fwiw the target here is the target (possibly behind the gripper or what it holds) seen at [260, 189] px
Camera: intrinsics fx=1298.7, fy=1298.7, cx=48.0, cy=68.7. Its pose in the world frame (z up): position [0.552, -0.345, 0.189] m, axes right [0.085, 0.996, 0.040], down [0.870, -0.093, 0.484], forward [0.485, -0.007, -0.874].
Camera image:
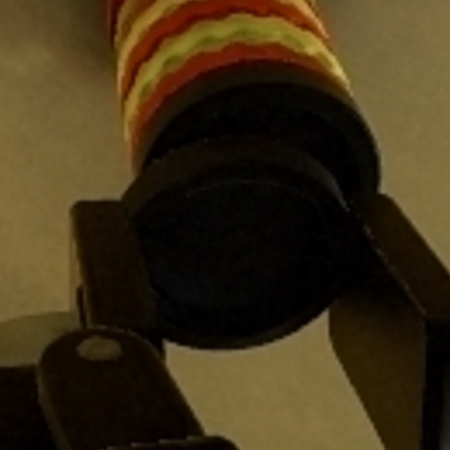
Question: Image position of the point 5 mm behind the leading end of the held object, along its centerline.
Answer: (233, 255)
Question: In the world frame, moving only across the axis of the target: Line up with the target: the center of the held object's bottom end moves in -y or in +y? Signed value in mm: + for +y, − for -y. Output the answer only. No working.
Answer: +4.8
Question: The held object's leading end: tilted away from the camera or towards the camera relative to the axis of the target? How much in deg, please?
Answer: Towards, 3°
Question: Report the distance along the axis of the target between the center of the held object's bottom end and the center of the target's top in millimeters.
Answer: 2.2 mm
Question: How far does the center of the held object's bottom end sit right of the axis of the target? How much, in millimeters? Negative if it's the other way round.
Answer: -5.7
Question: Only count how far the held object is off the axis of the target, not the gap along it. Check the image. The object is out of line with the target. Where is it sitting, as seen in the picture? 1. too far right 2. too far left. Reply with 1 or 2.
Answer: 2
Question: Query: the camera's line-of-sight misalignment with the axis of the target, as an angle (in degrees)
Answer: 36°
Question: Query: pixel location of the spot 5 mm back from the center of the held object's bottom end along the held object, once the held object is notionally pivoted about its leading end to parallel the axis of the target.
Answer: (232, 254)
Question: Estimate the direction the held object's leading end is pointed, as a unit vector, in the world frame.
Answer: [-0.05, -0.01, -1.00]
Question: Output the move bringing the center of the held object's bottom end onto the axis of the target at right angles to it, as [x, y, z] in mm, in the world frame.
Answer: [-4.4, 4.8, 0.0]
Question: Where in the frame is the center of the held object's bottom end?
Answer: (226, 230)
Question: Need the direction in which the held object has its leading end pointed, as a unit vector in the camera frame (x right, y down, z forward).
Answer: [-0.06, -0.53, 0.85]
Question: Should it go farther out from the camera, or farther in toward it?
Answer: Farther in toward the camera, 3.3 mm.
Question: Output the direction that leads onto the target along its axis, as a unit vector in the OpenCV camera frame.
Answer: [-0.04, -0.48, 0.87]
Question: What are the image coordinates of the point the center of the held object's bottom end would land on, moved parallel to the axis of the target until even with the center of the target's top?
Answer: (224, 221)
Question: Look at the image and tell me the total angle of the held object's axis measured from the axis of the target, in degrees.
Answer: 3°
